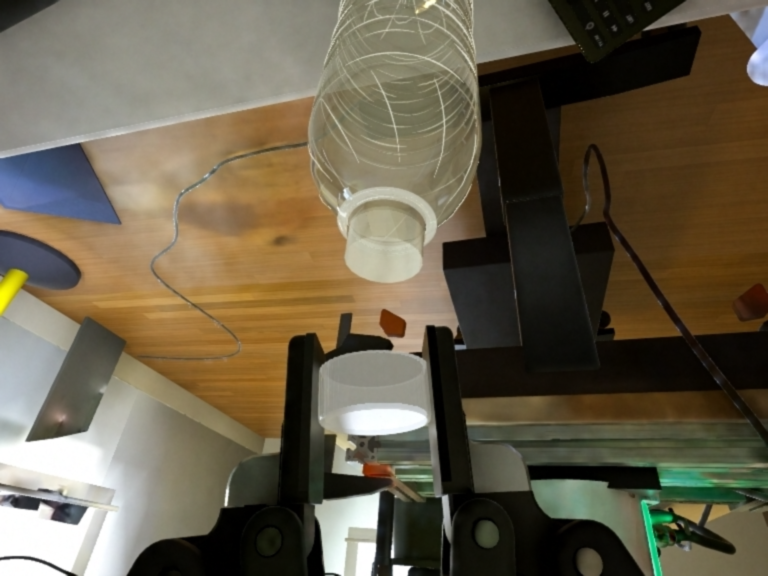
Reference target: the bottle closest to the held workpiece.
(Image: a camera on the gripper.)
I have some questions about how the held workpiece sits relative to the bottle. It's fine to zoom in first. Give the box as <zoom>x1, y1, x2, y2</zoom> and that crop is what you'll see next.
<zoom>240, 150, 530, 440</zoom>
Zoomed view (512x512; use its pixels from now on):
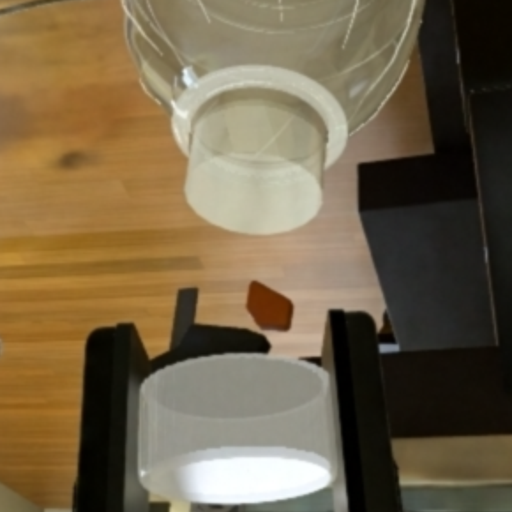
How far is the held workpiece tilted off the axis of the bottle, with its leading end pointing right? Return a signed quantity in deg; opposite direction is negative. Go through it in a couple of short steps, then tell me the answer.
Leading end at (237, 390)
10 mm back along its center line: (239, 457)
If it were straight, that would be at (231, 457)
The difference has a component of 8.6 px right
At about 7.0 px/mm, that's 8.6 / 7.0 = 1.2 mm
Its back end leans asin(1.2 / 10) = 7° that way, so its leading end points left
Answer: -7
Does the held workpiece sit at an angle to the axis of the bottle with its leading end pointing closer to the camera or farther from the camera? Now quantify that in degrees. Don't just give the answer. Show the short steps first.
If it were straight, the held workpiece would be seen about 69° from end-on
It's seen about 70° from end-on
Its back end leans 70 - 69 = 1° farther from the camera, so its leading end points closer to the camera
Answer: Closer, 1°
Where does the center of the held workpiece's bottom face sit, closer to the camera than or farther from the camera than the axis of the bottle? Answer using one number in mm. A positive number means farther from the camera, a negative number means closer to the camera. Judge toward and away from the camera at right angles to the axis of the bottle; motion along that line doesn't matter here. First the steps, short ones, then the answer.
Leading end at (237, 390), bottle at (253, 196)
Gap along the axis ≈ 34.7 mm
Pushed straight on, it lands at (254, 202)
Its miss has a component of 5.9 px farther from the camera
Scale that way ≈ 3.38 px/mm
Offset = 5.9 / 3.38 = 1.7 mm
Answer: 1.7
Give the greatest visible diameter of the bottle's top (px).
139 px
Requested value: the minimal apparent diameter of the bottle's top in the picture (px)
82 px
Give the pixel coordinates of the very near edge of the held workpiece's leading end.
(241, 352)
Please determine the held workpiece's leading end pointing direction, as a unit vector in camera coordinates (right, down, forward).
[-0.05, -0.86, 0.52]
